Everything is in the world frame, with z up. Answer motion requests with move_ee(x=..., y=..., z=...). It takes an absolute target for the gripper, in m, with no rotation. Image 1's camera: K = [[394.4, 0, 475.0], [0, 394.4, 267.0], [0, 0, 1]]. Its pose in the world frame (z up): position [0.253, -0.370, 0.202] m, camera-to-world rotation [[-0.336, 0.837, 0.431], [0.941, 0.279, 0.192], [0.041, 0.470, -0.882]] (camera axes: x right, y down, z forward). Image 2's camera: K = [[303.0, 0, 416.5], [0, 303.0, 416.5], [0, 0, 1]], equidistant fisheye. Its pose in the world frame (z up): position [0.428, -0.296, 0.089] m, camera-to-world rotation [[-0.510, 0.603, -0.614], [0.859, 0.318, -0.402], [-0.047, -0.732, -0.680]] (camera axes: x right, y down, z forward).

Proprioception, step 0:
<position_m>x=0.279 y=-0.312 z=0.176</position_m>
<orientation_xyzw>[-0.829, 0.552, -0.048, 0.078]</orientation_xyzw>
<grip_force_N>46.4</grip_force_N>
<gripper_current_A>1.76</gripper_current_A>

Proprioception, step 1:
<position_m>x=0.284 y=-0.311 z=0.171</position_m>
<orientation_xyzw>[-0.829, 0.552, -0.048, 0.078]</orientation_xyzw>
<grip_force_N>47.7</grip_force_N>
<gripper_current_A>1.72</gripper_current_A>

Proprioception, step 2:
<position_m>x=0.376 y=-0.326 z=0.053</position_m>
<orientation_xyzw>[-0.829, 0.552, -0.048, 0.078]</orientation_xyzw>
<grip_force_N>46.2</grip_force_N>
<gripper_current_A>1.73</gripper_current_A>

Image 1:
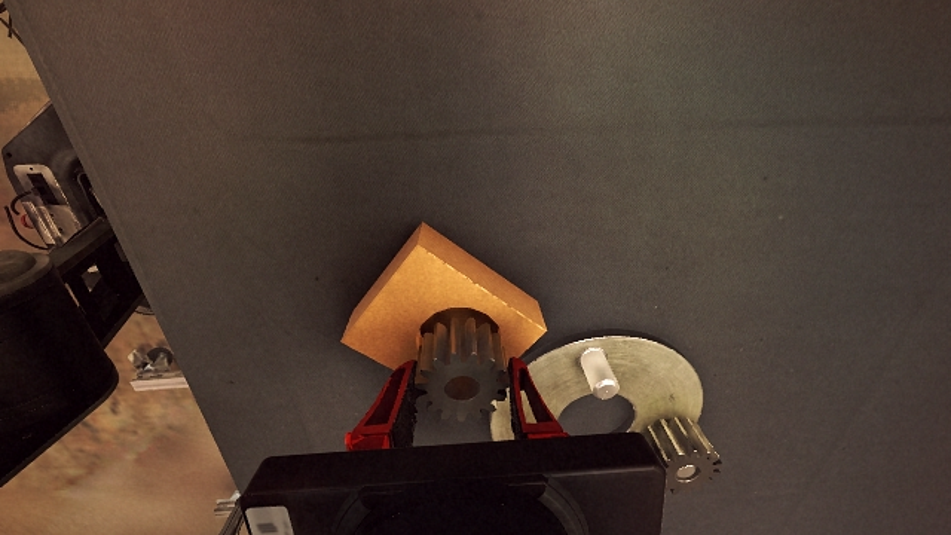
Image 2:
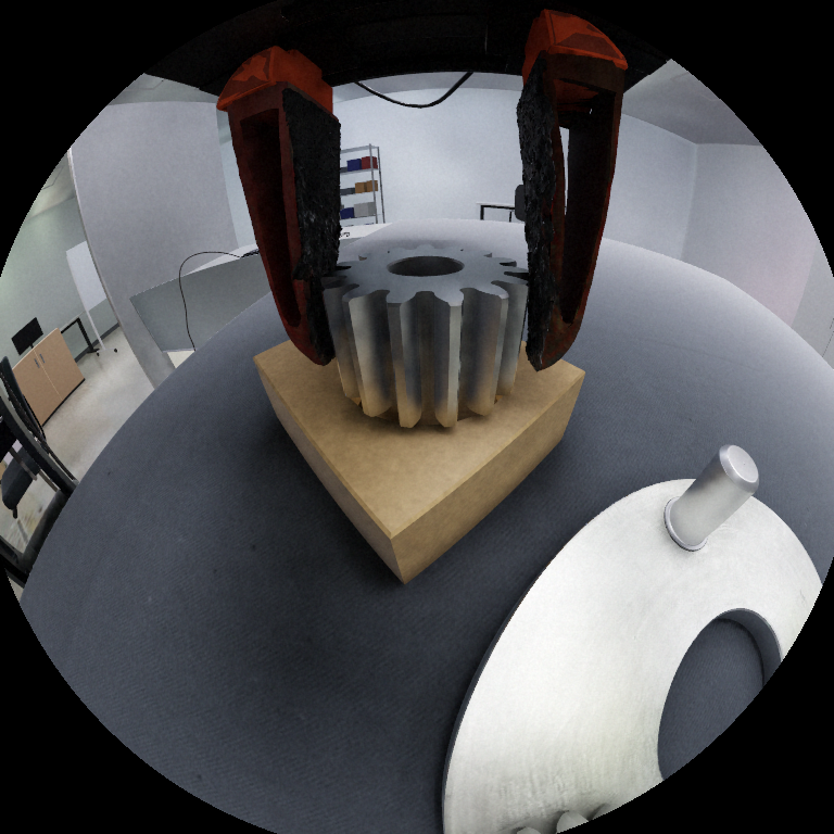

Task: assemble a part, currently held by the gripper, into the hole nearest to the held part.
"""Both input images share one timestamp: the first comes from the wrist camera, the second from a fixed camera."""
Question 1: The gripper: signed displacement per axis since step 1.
x=0.092 y=-0.015 z=-0.118

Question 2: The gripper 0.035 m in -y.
move_ee(x=0.376, y=-0.361, z=0.053)
